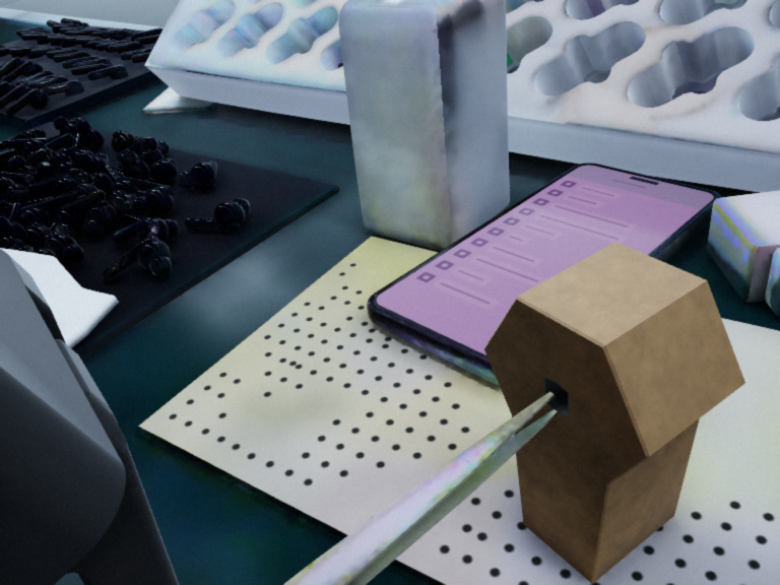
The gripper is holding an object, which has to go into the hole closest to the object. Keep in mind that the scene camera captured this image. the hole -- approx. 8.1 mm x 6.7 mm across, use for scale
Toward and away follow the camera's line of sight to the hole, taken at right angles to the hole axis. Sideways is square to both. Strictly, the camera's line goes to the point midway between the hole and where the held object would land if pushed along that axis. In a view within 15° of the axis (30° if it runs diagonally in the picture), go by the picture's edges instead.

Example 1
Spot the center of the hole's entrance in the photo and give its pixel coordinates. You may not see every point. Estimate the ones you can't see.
(556, 397)
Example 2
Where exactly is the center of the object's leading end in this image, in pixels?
(554, 402)
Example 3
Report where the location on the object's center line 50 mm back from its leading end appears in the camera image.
(374, 544)
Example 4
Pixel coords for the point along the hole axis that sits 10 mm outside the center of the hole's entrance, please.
(523, 418)
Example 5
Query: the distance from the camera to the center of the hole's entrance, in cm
16.9 cm
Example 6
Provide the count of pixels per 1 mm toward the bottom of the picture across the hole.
4.6
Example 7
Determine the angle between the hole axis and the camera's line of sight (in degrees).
57°
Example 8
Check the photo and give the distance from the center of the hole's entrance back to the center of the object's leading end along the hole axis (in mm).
1 mm
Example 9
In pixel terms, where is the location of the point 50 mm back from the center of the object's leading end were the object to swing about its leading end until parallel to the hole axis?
(369, 524)
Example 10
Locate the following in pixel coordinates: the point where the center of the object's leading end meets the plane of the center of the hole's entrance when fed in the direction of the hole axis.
(558, 399)
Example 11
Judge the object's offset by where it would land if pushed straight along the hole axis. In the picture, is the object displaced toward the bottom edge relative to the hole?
Yes
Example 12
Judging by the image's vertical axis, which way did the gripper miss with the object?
Down
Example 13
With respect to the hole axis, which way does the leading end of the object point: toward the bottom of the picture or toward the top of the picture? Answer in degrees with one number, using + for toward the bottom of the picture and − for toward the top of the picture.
-4
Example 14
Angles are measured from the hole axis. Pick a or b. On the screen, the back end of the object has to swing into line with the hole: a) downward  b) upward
b
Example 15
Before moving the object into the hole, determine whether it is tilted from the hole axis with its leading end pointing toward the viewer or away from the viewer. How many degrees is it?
toward, 7°
